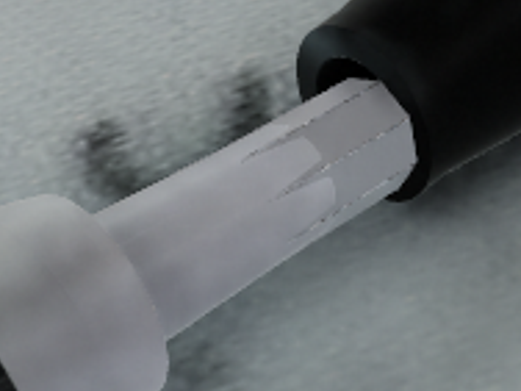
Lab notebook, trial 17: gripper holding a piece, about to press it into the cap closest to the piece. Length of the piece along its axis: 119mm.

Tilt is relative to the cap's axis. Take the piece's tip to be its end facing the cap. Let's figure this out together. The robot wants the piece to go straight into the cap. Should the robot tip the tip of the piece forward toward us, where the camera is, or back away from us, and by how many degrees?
Forward toward us, 7 degrees.

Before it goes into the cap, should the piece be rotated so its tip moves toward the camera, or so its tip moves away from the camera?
It should be rotated so its tip moves toward the camera.

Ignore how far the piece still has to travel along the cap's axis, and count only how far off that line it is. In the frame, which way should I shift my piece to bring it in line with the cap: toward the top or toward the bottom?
top

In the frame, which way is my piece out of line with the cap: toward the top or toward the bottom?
bottom

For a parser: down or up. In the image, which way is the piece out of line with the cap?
down

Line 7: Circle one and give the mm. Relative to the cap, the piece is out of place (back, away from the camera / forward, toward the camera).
Forward, toward the camera, 2.5 mm

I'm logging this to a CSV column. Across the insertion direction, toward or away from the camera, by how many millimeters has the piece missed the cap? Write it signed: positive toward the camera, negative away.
2.5

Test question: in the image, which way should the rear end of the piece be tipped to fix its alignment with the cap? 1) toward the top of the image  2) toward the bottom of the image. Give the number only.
2
